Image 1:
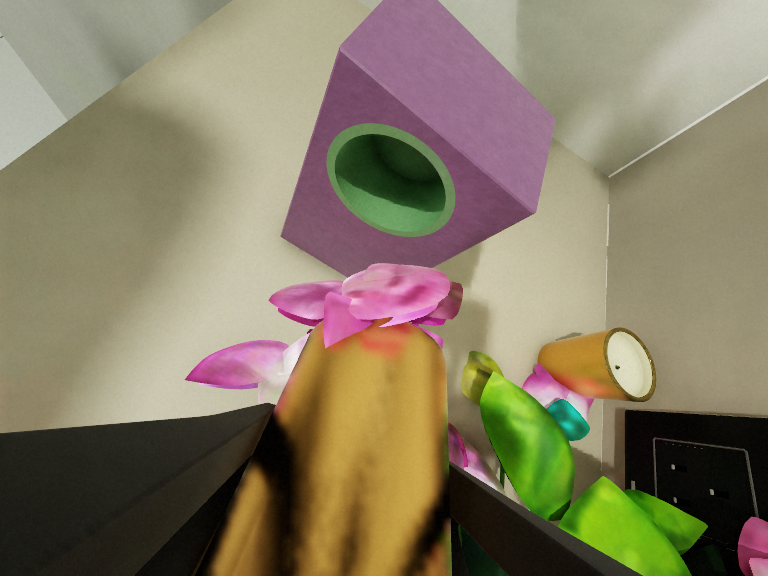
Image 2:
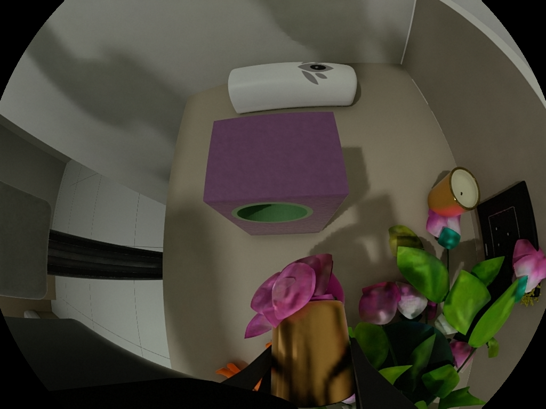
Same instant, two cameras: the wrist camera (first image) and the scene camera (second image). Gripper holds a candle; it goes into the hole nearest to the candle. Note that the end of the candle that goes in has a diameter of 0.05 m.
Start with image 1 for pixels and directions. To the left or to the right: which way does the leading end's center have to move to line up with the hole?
left
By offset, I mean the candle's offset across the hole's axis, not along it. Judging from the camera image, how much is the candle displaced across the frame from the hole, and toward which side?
23.0 mm toward the right
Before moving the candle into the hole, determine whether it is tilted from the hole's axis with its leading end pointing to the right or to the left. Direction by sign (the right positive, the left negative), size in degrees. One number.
-7
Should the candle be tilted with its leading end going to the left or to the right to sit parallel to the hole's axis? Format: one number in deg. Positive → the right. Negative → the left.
+7
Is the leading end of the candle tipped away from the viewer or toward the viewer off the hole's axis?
away
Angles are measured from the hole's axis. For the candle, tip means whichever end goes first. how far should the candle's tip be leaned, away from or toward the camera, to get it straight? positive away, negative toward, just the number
-19°
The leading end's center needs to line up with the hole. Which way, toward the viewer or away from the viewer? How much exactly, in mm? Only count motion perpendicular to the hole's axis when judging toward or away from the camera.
toward, 2.1 mm
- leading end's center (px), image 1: (376,352)
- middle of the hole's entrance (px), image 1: (388,190)
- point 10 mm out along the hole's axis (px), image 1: (379,206)
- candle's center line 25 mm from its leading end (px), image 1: (360,427)
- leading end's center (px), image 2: (307,306)
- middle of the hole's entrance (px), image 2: (272,214)
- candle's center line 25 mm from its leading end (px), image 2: (310,342)
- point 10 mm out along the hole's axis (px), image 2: (272,228)
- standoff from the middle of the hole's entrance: 65.4 mm
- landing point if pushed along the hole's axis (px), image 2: (304,211)
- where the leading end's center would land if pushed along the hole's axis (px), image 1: (433,216)
